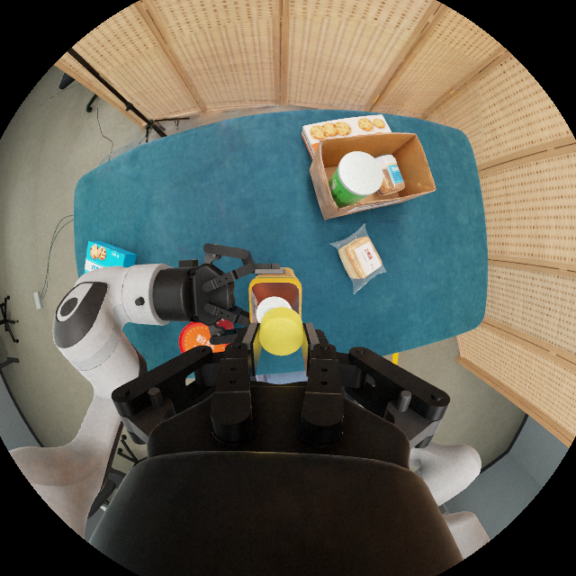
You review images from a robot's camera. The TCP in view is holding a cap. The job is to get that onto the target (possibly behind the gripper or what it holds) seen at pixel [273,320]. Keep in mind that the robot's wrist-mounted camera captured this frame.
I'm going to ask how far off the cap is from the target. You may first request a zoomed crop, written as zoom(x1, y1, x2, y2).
zoom(230, 270, 330, 370)
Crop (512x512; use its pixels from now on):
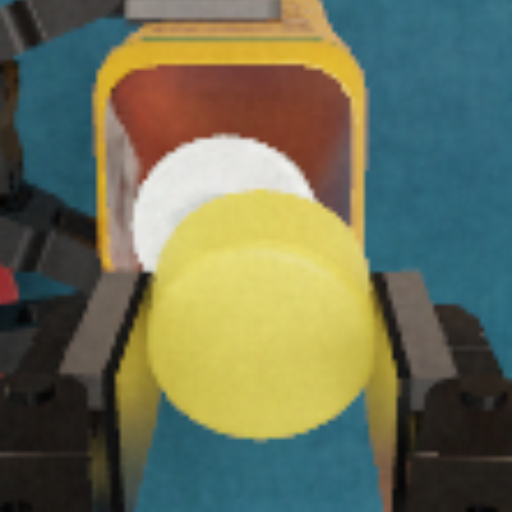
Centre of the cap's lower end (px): (261, 287)
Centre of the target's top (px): (222, 258)
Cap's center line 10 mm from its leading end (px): (261, 321)
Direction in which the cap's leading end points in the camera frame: [-0.03, -0.32, 0.95]
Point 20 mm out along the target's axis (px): (218, 300)
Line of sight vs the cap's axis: 28 degrees
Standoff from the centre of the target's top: 0.0205 m
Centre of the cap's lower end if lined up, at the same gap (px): (218, 302)
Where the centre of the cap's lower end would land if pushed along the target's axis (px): (261, 244)
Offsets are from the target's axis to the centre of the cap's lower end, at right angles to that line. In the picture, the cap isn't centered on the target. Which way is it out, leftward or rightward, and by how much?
Rightward, 6.1 mm
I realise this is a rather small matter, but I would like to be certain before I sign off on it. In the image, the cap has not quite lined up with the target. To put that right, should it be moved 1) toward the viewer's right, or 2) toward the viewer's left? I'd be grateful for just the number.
2
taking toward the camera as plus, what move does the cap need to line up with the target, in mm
-2.7 mm
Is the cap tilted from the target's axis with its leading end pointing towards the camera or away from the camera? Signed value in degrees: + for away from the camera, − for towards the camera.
-9
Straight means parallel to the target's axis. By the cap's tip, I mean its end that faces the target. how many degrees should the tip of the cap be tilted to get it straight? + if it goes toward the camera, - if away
-9°
